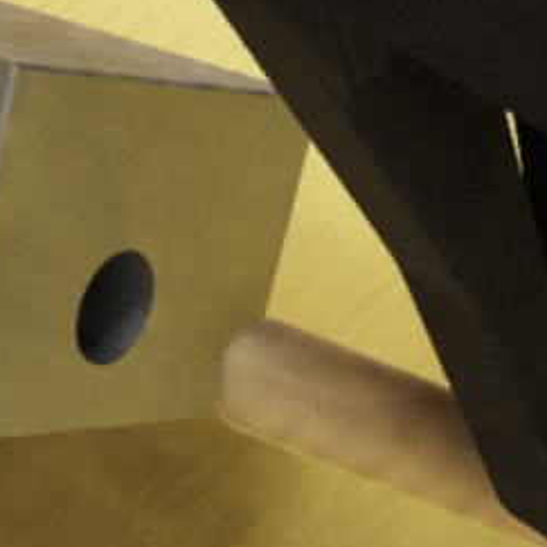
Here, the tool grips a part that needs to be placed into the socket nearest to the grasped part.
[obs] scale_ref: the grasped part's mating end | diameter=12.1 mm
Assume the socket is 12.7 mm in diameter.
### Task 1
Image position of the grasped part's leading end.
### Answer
(240, 367)
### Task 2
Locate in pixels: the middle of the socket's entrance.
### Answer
(115, 308)
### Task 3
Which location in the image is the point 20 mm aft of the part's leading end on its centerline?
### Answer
(401, 432)
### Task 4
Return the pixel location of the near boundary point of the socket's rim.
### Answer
(83, 295)
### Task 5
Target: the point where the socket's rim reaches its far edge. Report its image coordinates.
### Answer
(147, 320)
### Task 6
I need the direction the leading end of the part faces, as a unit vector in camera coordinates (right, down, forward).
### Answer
[-0.77, -0.32, 0.56]
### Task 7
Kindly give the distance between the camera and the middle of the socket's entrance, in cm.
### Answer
23.0 cm
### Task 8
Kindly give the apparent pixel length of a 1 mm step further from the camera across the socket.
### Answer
5.4
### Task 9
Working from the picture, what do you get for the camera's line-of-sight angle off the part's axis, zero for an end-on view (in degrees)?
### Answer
58°
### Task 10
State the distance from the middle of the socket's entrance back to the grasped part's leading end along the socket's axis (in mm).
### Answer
14.1 mm
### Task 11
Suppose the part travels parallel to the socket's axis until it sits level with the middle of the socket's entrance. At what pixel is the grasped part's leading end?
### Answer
(136, 325)
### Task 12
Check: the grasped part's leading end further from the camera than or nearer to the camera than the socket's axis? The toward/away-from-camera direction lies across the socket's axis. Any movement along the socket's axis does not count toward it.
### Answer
further
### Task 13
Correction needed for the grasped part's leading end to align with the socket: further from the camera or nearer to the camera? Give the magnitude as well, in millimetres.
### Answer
nearer, 4.8 mm
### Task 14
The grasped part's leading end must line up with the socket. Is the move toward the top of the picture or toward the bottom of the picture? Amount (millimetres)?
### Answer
up, 0.9 mm
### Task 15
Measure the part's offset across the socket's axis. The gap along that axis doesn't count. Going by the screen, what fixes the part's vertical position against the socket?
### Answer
Bring it higher
